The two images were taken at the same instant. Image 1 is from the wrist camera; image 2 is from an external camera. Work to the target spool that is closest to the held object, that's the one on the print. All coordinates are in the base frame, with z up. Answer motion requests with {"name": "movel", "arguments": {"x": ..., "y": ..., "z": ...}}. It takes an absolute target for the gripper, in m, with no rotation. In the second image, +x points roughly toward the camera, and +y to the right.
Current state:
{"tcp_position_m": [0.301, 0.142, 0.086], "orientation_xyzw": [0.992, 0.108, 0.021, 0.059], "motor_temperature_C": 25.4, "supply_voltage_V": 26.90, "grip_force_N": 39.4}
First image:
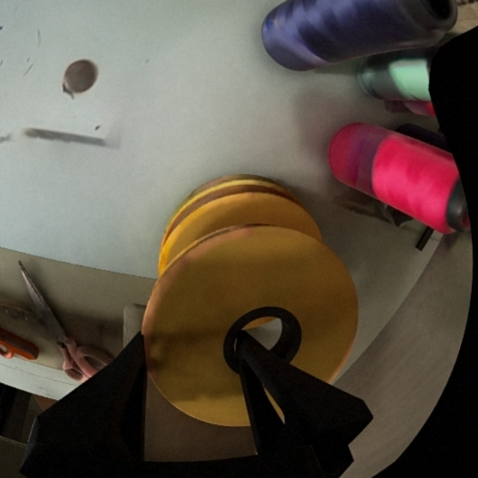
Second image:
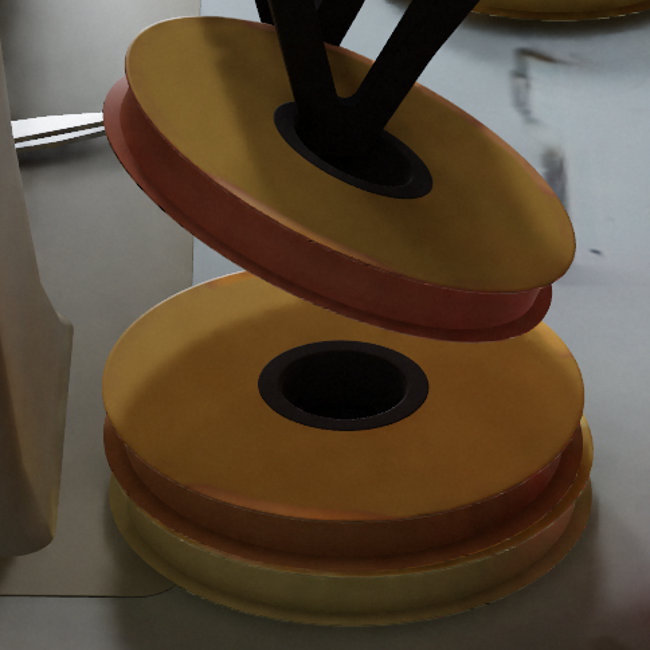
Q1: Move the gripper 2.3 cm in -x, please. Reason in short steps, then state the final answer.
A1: Now at [0.301, 0.142, 0.086]
Move by [-0.023, 0.000, 0.000]
x: 0.301 - 0.023 = 0.278
y: 0.142 + 0.000 = 0.142
z: 0.086 + 0.000 = 0.086
Final answer: {"name": "movel", "arguments": {"x": 0.278, "y": 0.142, "z": 0.086}}
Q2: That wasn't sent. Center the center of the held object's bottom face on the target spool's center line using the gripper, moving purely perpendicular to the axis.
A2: {"name": "movel", "arguments": {"x": 0.306, "y": 0.147, "z": 0.086}}
